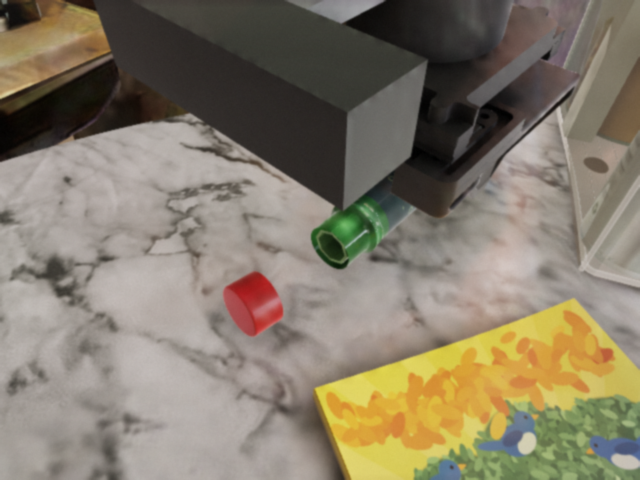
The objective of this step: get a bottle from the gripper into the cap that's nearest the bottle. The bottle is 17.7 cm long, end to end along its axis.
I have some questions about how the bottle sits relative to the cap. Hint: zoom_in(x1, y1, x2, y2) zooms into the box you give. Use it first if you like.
zoom_in(200, 160, 430, 390)
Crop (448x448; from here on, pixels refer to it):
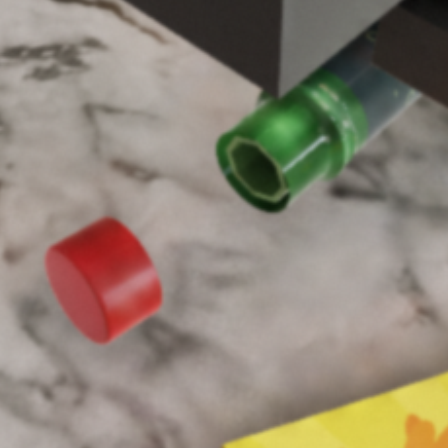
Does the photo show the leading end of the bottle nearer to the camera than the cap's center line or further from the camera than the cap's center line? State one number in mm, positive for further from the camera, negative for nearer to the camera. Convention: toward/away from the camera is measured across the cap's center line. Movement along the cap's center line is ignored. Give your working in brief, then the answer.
Leading end at (251, 172), cap at (128, 264)
Gap along the axis ≈ 35.6 mm
Pushed straight in, it lands at (128, 246)
Its miss has a component of 9.2 px nearer to the camera
Scale that way ≈ 1.86 px/mm
Offset = 9.2 / 1.86 = 4.9 mm
Answer: -4.9
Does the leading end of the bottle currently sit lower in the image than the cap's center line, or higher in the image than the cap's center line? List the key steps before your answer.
Leading end at (251, 172), cap at (128, 264)
Gap along the axis ≈ 35.6 mm
Pushed straight in, it lands at (128, 246)
Its miss has a component of 15.4 px toward the top of the picture
Scale that way ≈ 4.72 px/mm
Offset = 15.4 / 4.72 = 3.3 mm
Answer: higher
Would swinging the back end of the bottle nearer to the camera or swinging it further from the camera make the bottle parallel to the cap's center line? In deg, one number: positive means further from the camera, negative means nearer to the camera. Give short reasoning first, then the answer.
Leading end at (251, 172)
30 mm back along its center line: (331, 106)
If it were straight, that would be at (340, 119)
The difference has a component of 0.3 px further from the camera
At about 2.53 px/mm, that's 0.3 / 2.53 = 0.1 mm
Its back end leans asin(0.1 / 30) = 0° that way
Answer: 0
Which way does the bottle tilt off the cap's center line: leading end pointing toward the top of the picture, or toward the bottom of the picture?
down
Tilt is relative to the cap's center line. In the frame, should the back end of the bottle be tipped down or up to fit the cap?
down
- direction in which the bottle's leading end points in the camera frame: [-0.66, 0.53, -0.53]
